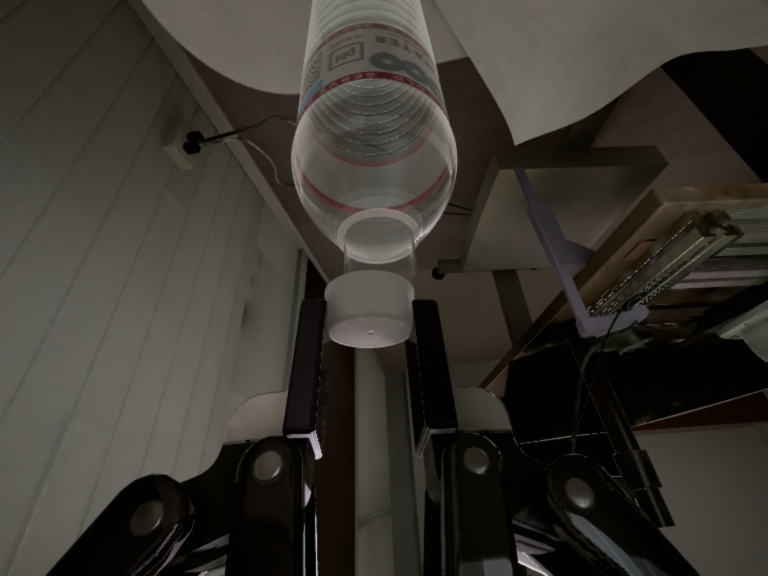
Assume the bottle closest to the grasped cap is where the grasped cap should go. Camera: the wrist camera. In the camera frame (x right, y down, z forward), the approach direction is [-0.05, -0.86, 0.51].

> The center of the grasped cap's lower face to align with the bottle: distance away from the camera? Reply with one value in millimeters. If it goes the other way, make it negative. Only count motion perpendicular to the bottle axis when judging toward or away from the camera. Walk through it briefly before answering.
Leading end at (369, 294), bottle at (378, 240)
Gap along the axis ≈ 21.2 mm
Pushed straight on, it lands at (368, 240)
Its miss has a component of 0.5 px toward the camera
Scale that way ≈ 1.86 px/mm
Offset = 0.5 / 1.86 = 0.3 mm
=> 0.3

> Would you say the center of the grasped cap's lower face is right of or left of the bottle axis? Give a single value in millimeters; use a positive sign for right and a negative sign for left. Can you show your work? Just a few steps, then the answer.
Leading end at (369, 294), bottle at (378, 240)
Gap along the axis ≈ 21.2 mm
Pushed straight on, it lands at (368, 240)
Its miss has a component of 10.6 px left
Scale that way ≈ 2.92 px/mm
Offset = 10.6 / 2.92 = 3.6 mm
=> -3.6

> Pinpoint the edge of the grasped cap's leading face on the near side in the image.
(368, 270)

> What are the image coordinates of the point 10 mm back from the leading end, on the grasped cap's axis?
(370, 324)

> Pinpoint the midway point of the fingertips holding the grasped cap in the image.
(369, 318)

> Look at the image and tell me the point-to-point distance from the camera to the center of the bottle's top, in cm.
11.5 cm

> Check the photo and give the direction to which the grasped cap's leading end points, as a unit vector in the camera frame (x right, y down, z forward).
[-0.04, -0.87, 0.50]

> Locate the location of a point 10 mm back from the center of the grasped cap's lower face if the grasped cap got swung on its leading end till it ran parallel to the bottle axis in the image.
(370, 323)
